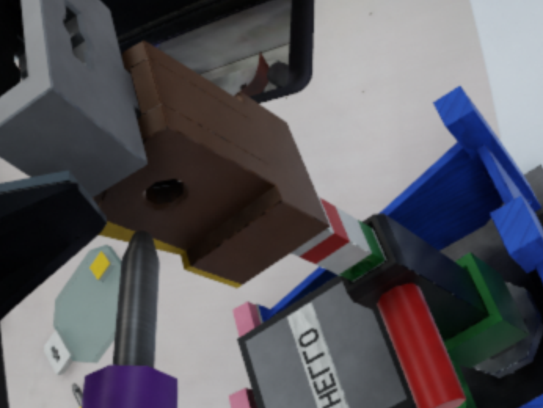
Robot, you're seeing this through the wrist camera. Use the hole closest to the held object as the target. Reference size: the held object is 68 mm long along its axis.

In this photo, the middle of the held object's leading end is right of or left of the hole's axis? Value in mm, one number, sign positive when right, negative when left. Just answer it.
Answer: -6.1
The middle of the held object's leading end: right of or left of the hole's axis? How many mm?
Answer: Left, 6.1 mm
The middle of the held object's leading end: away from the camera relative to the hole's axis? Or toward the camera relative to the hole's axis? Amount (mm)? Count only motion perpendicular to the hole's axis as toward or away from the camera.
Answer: Away, 0.5 mm
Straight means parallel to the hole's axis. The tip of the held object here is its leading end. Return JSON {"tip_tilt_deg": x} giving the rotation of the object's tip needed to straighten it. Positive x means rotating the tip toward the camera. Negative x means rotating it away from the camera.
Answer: {"tip_tilt_deg": 3.5}
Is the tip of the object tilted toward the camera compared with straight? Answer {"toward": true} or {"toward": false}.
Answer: {"toward": false}
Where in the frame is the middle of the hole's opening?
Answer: (165, 194)
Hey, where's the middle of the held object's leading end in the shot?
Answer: (142, 235)
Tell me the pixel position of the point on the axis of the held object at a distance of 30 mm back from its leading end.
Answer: (132, 383)
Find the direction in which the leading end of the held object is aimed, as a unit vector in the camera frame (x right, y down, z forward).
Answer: [0.01, -0.82, 0.57]
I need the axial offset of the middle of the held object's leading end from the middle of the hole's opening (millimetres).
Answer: 7.6 mm
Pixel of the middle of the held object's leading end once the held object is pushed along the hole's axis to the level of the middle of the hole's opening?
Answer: (135, 203)
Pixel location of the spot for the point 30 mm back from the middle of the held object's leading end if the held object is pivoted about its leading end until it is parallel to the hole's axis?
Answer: (177, 382)
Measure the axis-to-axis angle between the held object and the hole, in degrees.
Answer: 14.5°
